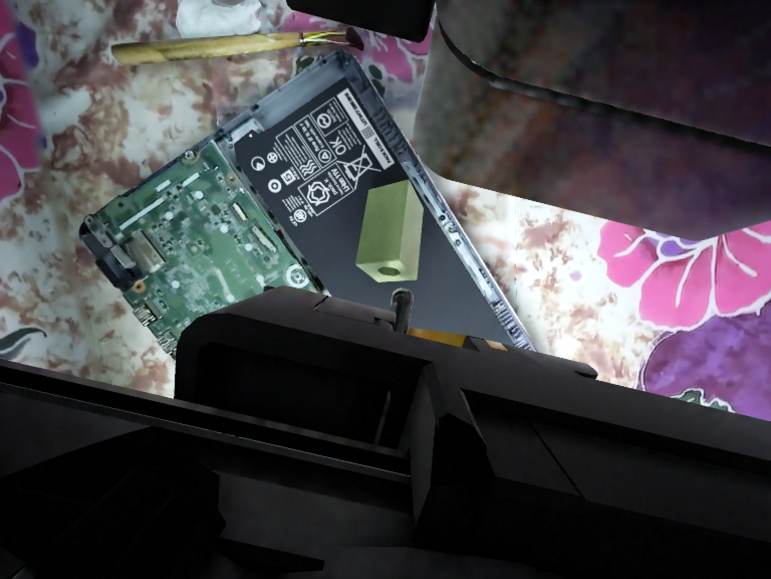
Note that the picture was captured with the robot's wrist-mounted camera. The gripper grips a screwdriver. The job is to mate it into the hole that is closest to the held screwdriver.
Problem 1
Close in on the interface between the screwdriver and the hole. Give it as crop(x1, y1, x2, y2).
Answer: crop(340, 240, 450, 350)
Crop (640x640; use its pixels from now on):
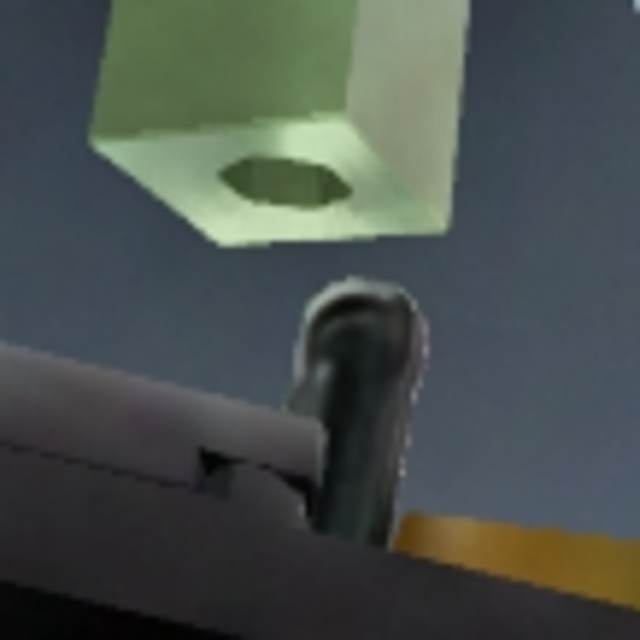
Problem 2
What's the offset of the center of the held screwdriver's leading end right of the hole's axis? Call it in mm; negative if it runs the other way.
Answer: 8.3
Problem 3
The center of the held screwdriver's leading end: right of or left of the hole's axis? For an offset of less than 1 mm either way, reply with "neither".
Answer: right
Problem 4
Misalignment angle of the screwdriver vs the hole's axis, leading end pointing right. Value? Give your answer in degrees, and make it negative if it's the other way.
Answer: 5
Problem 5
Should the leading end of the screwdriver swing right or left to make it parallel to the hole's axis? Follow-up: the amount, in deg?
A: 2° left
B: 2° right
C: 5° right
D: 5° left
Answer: D
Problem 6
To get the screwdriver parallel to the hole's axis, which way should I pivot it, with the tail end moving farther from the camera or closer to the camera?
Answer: farther
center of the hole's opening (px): (285,183)
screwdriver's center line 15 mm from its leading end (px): (337,468)
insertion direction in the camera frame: [0.13, -0.94, 0.32]
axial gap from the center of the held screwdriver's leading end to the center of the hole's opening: 9.6 mm
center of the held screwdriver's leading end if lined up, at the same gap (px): (271,290)
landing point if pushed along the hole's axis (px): (384,186)
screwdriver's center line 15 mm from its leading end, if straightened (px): (353,476)
